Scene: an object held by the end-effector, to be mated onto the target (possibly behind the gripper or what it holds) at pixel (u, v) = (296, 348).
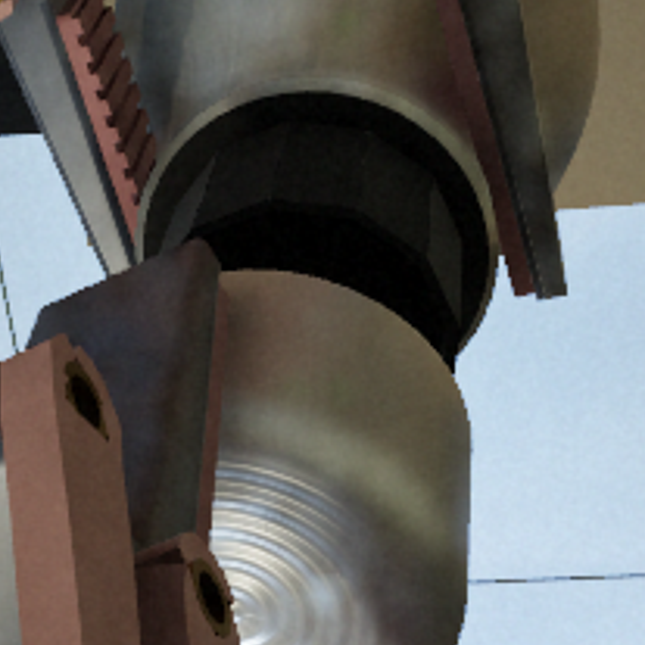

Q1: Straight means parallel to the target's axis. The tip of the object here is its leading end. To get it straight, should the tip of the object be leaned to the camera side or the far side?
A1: Lean it 9° to the far side.

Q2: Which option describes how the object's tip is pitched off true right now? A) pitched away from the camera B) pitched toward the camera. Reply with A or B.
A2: B

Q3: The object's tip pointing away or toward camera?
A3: toward

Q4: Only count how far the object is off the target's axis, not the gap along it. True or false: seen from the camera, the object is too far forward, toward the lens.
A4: False

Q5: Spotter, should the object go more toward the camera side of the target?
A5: Yes

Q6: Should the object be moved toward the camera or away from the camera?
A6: toward the camera

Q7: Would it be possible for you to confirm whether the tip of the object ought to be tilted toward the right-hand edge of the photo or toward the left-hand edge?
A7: It ought to be tilted toward the left-hand edge.
